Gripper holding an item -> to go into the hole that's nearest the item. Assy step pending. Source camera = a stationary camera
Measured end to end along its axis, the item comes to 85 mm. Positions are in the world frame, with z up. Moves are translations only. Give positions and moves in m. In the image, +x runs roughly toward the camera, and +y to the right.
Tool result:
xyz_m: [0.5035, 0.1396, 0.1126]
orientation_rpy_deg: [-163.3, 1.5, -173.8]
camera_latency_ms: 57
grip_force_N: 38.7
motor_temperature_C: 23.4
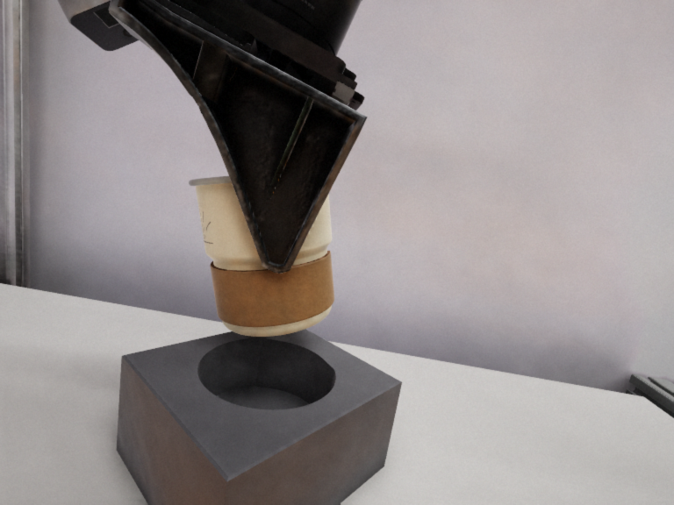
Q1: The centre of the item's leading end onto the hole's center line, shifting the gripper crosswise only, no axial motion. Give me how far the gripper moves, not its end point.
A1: [0.0310, 0.0016, 0.0000]
